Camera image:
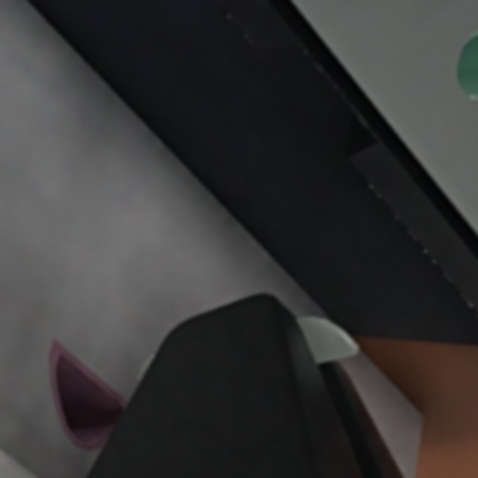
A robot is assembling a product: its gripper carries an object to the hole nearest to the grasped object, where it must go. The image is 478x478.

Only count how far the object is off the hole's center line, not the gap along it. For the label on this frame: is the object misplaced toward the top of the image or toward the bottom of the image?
Top
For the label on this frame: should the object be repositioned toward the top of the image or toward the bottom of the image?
Bottom
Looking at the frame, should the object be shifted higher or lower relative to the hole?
Lower
